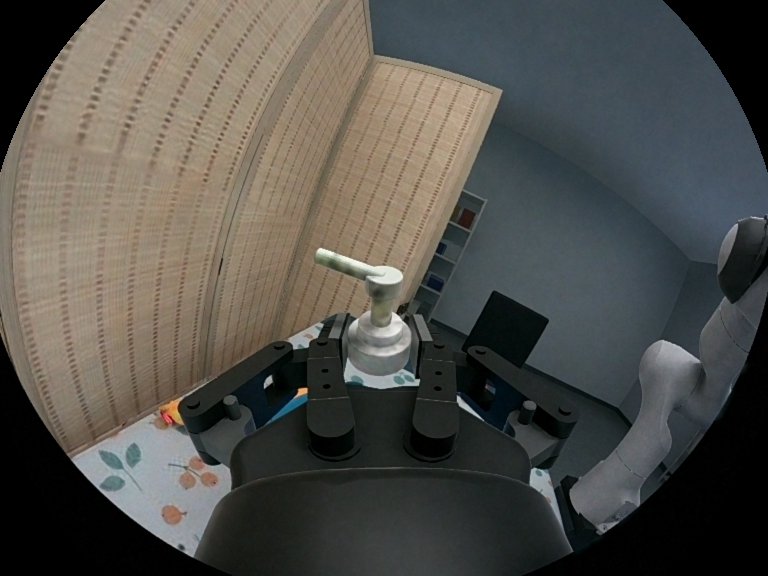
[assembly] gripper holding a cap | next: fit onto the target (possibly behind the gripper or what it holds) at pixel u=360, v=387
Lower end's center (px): [378, 353]
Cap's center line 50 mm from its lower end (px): [384, 279]
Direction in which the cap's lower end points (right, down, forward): [-0.07, 0.85, 0.52]
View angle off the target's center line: 56°
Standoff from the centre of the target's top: 29.0 mm
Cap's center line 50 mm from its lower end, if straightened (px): [415, 277]
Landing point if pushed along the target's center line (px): [360, 389]

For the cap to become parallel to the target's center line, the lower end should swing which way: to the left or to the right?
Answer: Left

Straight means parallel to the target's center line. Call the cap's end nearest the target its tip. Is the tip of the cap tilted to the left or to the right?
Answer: The tip is tilted to the right.

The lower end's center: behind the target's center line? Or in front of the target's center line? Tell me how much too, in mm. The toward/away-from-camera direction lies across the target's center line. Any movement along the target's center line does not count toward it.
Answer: In front, 2.4 mm

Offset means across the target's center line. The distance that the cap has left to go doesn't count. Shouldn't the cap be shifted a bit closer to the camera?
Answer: No

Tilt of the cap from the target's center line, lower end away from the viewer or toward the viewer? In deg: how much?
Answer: Away, 21°

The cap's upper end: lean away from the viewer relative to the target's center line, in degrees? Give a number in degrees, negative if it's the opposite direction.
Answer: -21
